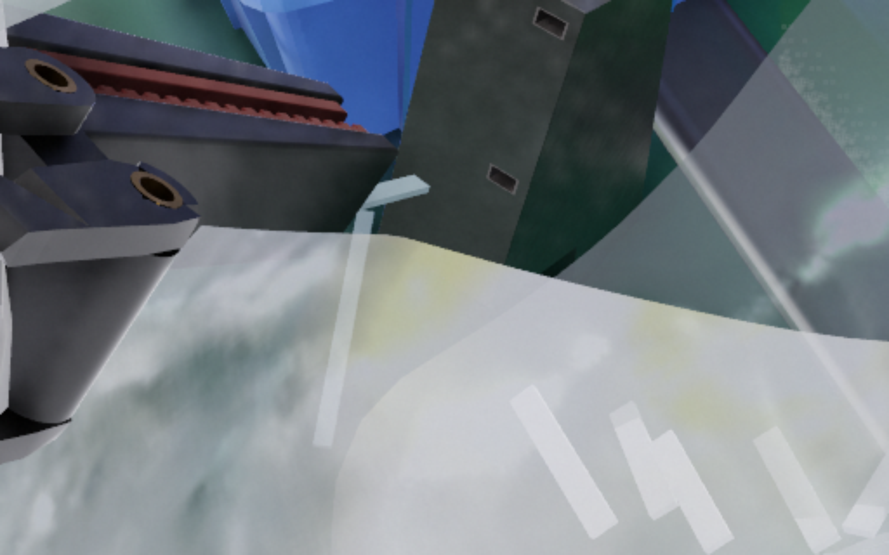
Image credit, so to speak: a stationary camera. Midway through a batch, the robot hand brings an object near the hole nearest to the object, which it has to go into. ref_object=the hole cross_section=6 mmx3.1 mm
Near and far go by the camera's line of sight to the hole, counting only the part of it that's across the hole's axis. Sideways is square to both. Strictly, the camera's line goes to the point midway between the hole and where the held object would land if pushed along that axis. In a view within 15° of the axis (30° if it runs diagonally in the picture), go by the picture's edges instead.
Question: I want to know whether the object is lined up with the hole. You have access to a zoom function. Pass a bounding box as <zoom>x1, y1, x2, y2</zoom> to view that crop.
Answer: <zoom>380, 10, 600, 230</zoom>
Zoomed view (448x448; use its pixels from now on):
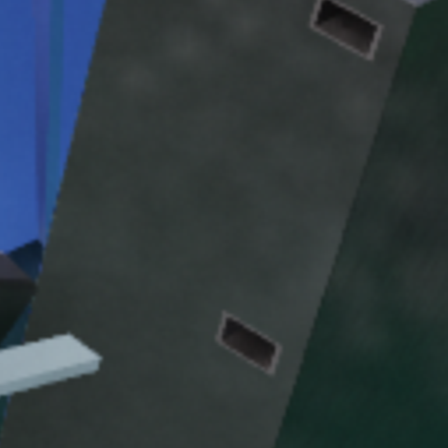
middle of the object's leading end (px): (82, 352)
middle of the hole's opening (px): (248, 343)
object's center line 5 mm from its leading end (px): (48, 360)
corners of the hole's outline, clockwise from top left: (228, 315), (276, 345), (268, 371), (220, 341)
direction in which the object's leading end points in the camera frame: [0.61, -0.21, 0.77]
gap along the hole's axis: 20.9 mm
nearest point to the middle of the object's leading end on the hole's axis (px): (124, 420)
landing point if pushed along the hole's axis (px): (208, 278)
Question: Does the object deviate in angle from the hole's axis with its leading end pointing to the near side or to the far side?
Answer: far side
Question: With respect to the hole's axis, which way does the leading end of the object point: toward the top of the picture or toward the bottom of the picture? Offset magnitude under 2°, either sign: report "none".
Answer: down
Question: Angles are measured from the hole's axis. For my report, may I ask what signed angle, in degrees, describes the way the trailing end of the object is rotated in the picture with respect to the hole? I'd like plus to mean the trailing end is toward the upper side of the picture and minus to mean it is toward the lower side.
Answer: +10°
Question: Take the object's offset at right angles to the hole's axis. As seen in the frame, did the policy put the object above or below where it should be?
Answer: Above
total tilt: 11°
